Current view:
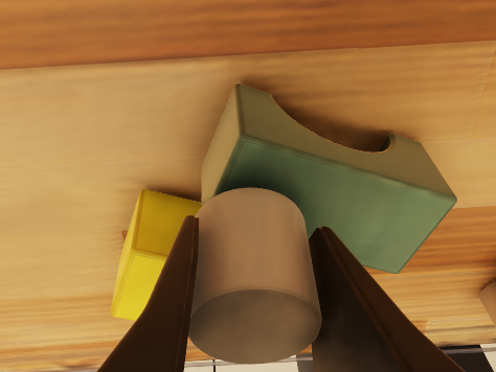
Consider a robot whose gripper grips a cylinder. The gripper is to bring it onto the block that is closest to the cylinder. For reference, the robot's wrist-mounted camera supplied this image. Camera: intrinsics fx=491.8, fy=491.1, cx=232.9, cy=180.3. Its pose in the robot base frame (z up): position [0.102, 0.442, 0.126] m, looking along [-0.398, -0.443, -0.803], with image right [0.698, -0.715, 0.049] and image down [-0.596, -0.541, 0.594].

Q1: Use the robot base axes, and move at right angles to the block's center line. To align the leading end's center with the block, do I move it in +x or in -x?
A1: +x
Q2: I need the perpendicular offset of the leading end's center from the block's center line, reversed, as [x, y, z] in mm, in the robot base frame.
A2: [15.8, -14.4, 0.0]
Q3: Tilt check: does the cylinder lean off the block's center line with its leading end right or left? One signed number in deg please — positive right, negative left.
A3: 3
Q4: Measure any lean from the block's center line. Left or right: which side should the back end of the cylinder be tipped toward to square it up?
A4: Right
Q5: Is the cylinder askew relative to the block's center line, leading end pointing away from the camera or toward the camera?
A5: Toward
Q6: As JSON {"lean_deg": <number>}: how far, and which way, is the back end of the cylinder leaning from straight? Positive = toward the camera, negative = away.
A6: {"lean_deg": -3}
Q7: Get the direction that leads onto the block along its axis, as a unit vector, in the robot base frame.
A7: [0.00, 0.00, -1.00]
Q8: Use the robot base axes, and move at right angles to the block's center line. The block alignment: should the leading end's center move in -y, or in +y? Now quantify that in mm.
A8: 14.4 mm -y
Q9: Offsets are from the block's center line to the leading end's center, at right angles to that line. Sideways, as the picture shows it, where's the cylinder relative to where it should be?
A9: Too far left
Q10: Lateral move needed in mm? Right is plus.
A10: 21.1 mm
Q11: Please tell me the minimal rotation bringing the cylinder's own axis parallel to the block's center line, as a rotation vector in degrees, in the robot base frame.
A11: [-1, 4, 0]
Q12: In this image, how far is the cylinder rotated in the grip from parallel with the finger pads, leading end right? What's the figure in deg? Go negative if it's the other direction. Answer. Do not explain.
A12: 0
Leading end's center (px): (248, 228)
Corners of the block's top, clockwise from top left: (241, 134), (461, 200), (399, 277), (199, 229)
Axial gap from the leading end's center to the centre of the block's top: 2.7 mm
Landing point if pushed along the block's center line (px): (247, 221)
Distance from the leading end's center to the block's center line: 21.4 mm
